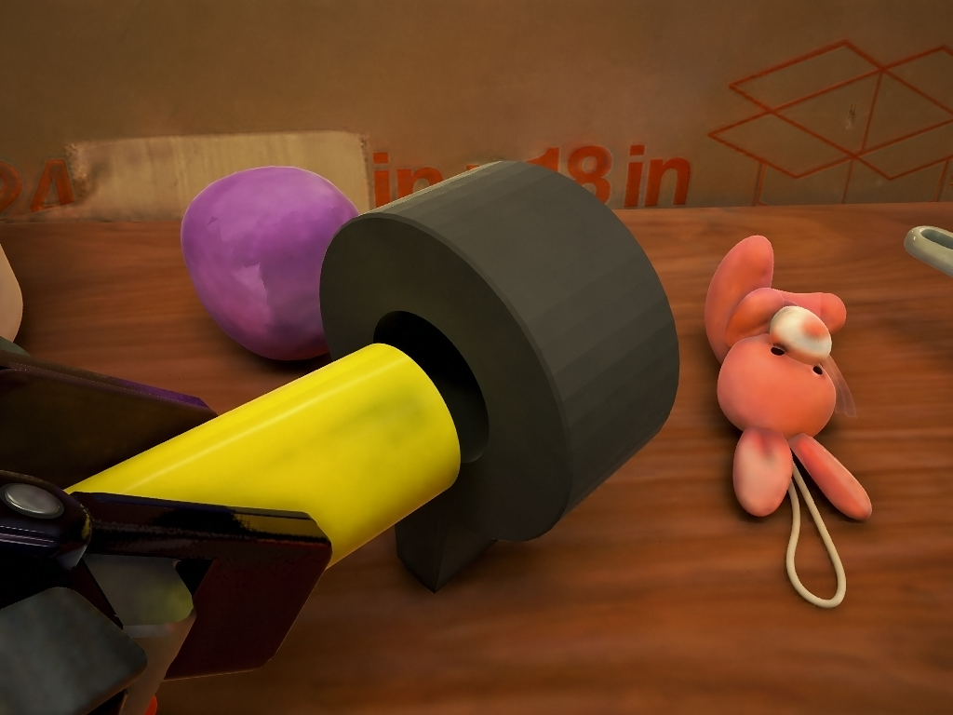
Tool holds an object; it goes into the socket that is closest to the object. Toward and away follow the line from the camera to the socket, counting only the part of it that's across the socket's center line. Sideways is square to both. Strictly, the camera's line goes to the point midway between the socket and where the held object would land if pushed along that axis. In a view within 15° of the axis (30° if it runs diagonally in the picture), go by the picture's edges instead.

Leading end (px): [406, 417]
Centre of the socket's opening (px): [427, 389]
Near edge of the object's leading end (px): [442, 395]
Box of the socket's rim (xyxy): [373, 310, 488, 463]
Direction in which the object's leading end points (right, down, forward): [0.72, -0.39, 0.57]
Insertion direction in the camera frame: [0.70, -0.44, 0.57]
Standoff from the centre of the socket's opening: 0.0052 m
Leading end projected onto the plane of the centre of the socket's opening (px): [427, 404]

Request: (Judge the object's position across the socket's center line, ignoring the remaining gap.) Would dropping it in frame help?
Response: No

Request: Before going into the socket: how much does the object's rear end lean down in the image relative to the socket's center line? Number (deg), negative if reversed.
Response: -3

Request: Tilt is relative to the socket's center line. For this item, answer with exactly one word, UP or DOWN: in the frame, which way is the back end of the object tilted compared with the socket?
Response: UP

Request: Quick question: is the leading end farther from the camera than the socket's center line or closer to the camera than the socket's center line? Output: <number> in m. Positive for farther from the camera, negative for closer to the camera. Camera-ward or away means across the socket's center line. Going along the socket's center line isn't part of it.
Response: 0.0030

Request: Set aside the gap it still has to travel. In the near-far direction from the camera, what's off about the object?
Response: It's too far from the camera.
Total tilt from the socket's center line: 3 degrees
